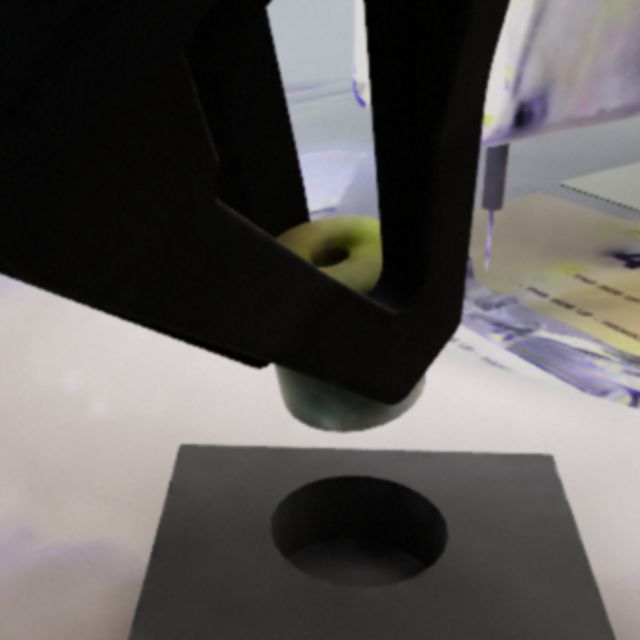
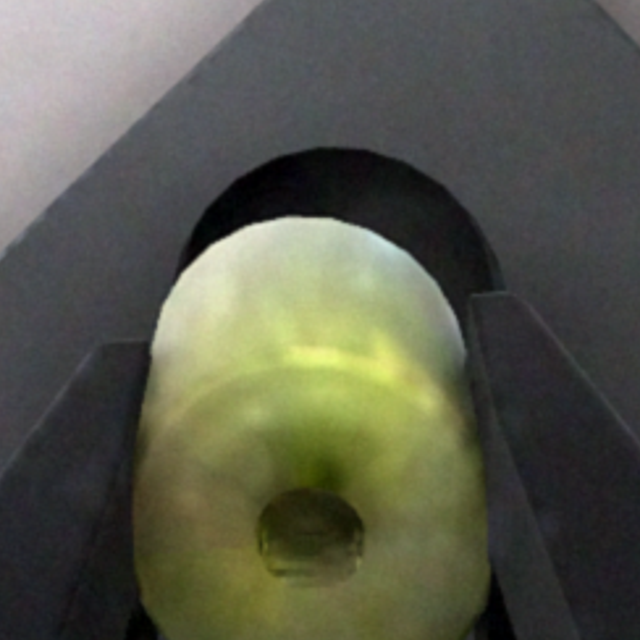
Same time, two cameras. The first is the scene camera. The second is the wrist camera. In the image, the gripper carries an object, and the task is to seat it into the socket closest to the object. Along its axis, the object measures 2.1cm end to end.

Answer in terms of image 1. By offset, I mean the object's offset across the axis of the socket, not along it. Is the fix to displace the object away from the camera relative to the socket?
No
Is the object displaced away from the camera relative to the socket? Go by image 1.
Yes
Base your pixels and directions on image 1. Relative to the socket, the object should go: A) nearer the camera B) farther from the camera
A
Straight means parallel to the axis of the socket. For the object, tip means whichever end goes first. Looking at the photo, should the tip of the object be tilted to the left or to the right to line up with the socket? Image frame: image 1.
To the left.
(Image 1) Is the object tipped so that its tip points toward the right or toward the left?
Its tip points toward the right.
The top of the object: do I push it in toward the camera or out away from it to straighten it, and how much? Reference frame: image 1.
Out away from the camera, 9.5 degrees
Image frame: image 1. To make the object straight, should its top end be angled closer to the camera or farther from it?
It should be angled farther from the camera.
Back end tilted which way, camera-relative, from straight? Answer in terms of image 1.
Toward the camera.
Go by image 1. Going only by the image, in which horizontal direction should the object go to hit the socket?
Rightward
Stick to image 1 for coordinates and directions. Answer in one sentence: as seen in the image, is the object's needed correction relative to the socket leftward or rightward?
Its needed correction is rightward.
